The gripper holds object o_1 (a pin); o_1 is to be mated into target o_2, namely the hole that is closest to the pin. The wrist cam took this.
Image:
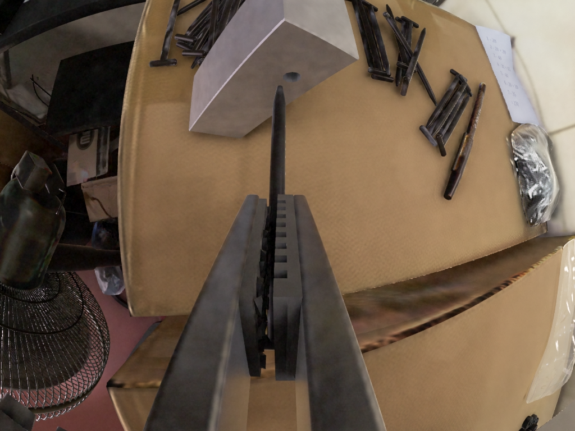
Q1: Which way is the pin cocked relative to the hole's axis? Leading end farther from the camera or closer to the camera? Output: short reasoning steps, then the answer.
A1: If it were straight, the pin would be seen about 57° from end-on
It's seen about 50° from end-on
Its rear end leans 57 - 50 = 7° closer to the camera, so its leading end points farther from the camera
Final answer: Farther
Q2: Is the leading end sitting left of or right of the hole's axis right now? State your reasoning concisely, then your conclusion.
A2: Leading end at (279, 86), hole at (292, 77)
Gap along the axis ≈ 3.7 mm
Pushed straight in, it lands at (279, 78)
Its miss has a component of 12.4 px left
Scale that way ≈ 2.67 px/mm
Offset = 12.4 / 2.67 = 4.6 mm
Final answer: Left
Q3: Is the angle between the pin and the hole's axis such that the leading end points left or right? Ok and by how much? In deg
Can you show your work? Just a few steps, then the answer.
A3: Leading end at (279, 86)
30 mm back along its center line: (278, 157)
If it were straight, that would be at (283, 161)
The difference has a component of 4.9 px left
At about 3.06 px/mm, that's 4.9 / 3.06 = 1.6 mm
Its rear end leans asin(1.6 / 30) = 3° that way, so its leading end points right
Final answer: 3° right
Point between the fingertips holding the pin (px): (275, 234)
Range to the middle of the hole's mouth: 10.3 cm
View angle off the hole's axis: 55°
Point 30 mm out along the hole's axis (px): (296, 150)
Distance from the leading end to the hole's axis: 4.7 mm
